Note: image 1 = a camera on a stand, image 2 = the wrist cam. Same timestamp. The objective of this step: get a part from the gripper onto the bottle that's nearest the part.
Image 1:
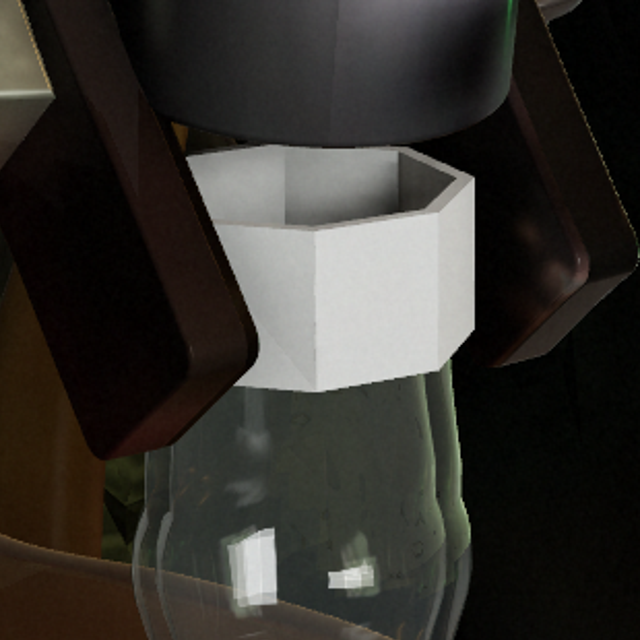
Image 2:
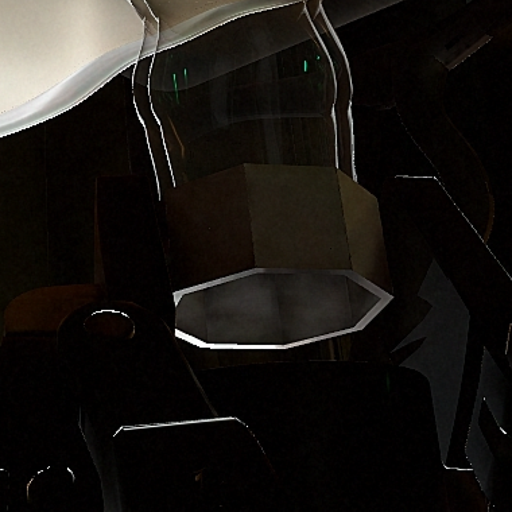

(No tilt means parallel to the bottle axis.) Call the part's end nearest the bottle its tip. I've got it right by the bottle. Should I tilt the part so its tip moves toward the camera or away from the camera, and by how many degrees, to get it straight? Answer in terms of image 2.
Tip away from the camera, 7°
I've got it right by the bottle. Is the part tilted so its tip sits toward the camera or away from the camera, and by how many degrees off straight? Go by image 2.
Tip toward the camera, 7°
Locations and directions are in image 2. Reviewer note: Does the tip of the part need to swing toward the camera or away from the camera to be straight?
The tip needs to swing 7° away from the camera.
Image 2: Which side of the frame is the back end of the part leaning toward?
Left
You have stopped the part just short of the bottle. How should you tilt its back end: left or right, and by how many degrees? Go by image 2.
Right, 2°
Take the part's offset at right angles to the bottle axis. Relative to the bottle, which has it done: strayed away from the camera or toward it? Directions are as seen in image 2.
away
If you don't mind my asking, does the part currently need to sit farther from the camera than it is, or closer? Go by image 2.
closer
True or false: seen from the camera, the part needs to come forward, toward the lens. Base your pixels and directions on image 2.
True
